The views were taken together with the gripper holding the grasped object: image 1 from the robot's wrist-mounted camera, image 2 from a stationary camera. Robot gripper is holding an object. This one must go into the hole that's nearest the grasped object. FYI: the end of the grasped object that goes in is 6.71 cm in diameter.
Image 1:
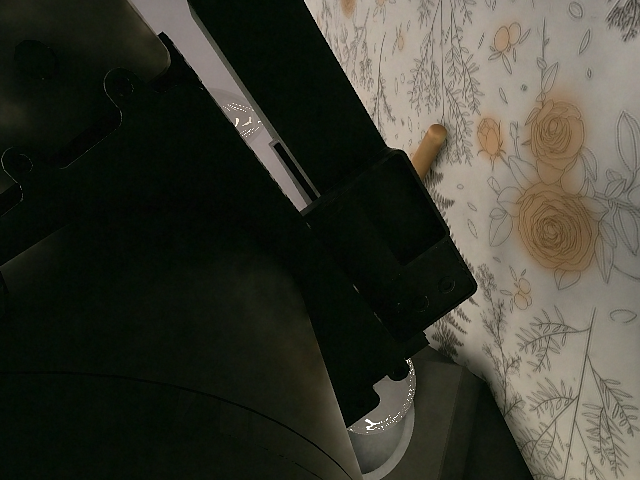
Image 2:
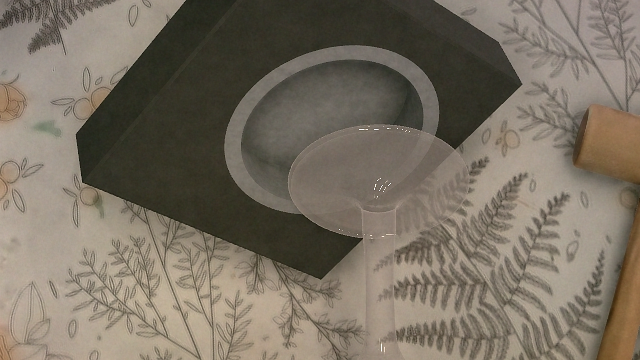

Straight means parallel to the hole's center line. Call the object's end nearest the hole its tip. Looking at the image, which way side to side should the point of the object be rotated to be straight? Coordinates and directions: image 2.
Left
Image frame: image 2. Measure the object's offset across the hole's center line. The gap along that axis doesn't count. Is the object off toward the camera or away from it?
away
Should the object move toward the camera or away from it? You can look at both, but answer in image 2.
toward
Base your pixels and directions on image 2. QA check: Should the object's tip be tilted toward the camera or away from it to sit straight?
The tip should be tilted 4° away from the camera.
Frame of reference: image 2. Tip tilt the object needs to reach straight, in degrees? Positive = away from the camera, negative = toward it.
+4°
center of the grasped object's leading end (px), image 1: (367, 380)
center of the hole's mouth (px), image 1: (360, 417)
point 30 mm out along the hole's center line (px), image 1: (335, 400)
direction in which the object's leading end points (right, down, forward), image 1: [0.43, 0.53, 0.73]
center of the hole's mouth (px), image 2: (333, 134)
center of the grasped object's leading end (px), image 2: (378, 181)
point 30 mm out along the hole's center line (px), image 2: (354, 190)
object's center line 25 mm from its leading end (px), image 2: (378, 236)
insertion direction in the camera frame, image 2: [-0.23, -0.67, 0.70]
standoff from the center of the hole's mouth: 10 mm
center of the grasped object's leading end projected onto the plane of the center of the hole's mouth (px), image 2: (371, 163)
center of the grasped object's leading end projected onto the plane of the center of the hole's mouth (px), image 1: (375, 386)
